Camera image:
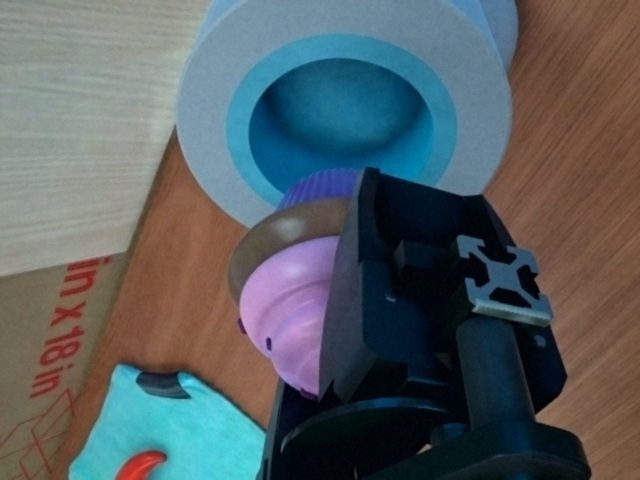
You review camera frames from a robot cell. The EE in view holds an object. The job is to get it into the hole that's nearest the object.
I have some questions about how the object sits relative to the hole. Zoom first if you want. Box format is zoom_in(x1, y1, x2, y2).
zoom_in(140, 0, 450, 310)
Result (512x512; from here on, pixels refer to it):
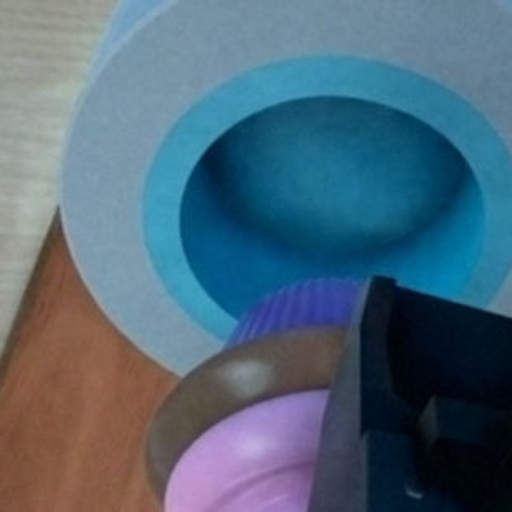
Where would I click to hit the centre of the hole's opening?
[332, 237]
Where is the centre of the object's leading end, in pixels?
[329, 350]
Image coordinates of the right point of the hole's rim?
[486, 240]
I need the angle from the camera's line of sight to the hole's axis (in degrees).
37°
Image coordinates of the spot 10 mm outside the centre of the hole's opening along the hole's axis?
[331, 274]
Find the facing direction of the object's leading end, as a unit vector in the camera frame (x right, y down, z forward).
[-0.02, -0.73, 0.68]
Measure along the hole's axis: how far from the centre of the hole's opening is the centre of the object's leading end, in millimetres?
27.1 mm
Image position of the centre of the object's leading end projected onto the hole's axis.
[329, 344]
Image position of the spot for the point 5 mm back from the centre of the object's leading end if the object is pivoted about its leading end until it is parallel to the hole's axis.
[329, 373]
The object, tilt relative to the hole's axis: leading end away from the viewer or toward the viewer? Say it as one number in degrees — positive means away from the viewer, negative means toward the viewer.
0
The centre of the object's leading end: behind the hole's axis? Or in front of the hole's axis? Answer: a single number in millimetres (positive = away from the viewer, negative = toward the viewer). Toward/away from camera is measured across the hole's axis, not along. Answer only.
1.1
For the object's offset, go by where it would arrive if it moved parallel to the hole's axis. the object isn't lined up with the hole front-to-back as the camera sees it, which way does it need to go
forward, toward the camera
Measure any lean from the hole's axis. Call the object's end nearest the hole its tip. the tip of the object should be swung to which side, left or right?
right
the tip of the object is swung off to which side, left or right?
left
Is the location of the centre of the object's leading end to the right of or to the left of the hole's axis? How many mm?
Right, 0.1 mm
